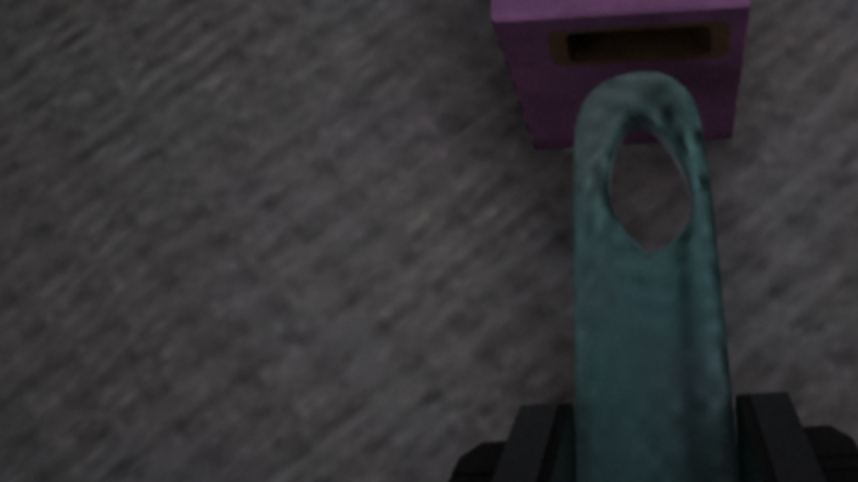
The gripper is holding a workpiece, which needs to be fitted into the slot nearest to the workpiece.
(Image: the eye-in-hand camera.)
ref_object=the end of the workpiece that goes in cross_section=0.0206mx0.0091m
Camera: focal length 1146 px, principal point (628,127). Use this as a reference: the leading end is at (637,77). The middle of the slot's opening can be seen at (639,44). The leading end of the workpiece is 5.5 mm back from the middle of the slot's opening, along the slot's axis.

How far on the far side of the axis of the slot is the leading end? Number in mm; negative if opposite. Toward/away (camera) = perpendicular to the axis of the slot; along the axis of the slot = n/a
-0.1
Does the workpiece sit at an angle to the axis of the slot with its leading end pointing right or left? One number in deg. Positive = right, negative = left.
0
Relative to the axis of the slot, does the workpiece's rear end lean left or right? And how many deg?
0°
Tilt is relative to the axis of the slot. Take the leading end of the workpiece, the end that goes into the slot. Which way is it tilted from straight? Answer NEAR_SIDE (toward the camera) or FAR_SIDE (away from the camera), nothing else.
NEAR_SIDE
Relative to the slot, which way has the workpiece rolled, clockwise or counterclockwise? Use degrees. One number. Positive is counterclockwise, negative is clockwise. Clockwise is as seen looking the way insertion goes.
0
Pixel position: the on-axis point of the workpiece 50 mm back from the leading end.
(657,426)
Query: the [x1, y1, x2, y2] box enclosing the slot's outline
[564, 25, 712, 62]
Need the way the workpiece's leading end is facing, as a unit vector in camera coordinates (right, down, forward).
[-0.05, -0.96, 0.26]
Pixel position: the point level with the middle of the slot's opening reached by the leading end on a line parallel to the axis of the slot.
(635,44)
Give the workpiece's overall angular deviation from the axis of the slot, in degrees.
6°
